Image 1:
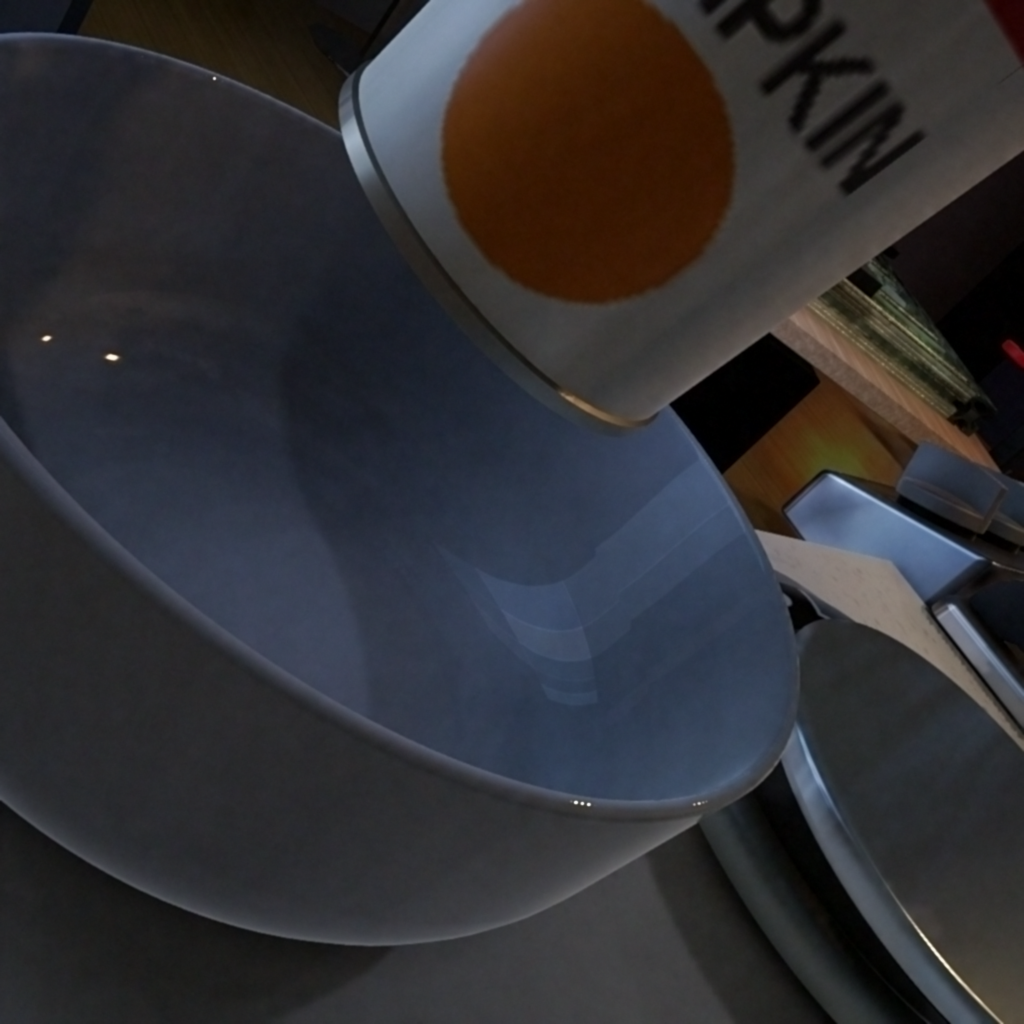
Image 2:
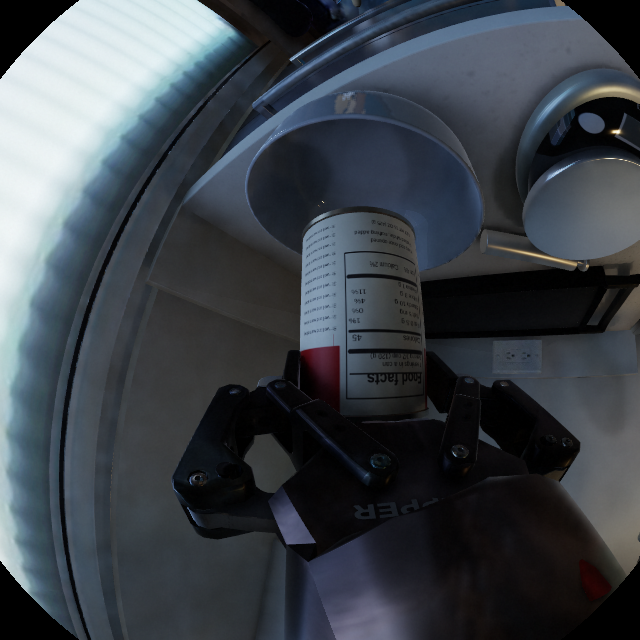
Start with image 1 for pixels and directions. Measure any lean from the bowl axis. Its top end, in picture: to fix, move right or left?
left

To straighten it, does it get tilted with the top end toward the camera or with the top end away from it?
Top away

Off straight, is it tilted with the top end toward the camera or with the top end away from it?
Top toward

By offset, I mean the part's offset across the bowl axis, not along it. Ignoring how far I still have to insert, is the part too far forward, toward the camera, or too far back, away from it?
It's too far back.

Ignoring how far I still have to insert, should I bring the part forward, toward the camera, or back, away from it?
I should bring it forward.
